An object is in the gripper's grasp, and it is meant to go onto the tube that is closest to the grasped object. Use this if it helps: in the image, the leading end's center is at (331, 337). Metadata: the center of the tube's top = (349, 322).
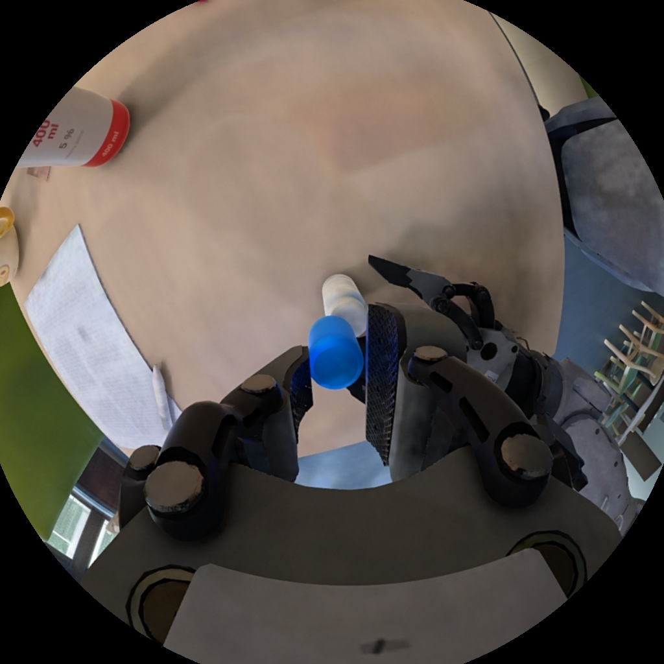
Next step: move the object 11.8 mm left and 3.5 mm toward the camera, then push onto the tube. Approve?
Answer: Not yet. That move goes the wrong way. Swing the object's back end 8° away from the camera, pivoting on its leading end. Shift the object 11.8 mm right and 3.5 mm toward the camera. Then push it straight on.
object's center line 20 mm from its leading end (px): (333, 351)
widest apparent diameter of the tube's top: 39 px
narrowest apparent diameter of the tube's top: 35 px
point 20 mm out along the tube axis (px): (355, 339)
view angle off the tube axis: 26°
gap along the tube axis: 5.1 mm
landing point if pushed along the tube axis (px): (330, 332)
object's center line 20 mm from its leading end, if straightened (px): (334, 357)
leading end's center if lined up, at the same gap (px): (351, 326)
